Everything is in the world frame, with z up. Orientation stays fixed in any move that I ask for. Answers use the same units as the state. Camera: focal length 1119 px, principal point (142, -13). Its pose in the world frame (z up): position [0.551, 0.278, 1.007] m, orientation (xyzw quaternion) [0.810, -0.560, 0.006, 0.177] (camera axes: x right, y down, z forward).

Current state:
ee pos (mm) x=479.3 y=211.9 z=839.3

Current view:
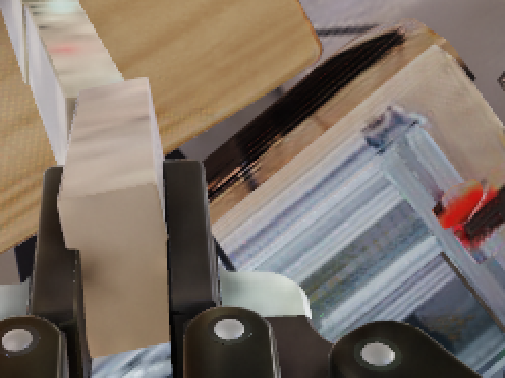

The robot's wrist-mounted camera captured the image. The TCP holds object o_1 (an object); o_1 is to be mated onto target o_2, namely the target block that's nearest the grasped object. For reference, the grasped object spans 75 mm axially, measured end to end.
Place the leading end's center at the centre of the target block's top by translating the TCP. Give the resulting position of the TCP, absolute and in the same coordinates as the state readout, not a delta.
x=472.5 y=212.9 z=829.0
